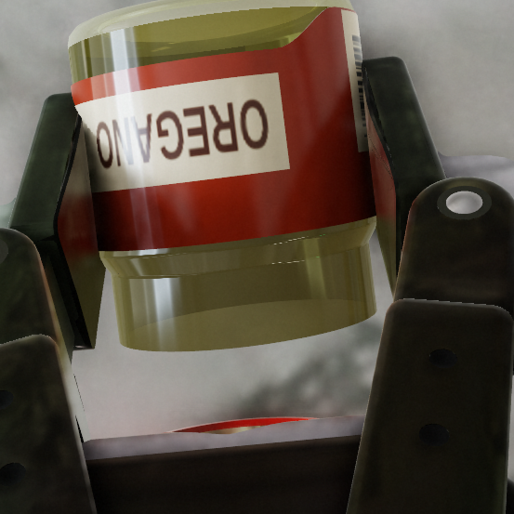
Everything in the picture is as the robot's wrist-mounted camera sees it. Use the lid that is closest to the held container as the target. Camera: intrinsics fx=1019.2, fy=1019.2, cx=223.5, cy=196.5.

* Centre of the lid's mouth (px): (235, 451)
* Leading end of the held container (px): (247, 323)
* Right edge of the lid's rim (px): (364, 436)
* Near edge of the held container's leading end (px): (252, 347)
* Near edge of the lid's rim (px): (237, 490)
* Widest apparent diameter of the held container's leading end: 258 px
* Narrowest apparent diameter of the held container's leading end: 43 px
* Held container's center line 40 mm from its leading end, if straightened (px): (219, 68)
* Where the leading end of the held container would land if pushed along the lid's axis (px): (262, 448)

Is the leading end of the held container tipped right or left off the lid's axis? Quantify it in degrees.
Right, 1 degree

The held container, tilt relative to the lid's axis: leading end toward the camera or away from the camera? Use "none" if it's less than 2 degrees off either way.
none

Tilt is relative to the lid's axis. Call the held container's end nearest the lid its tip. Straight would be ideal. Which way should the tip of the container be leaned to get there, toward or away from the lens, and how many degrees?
Toward the lens, 2°
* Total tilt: 2 degrees
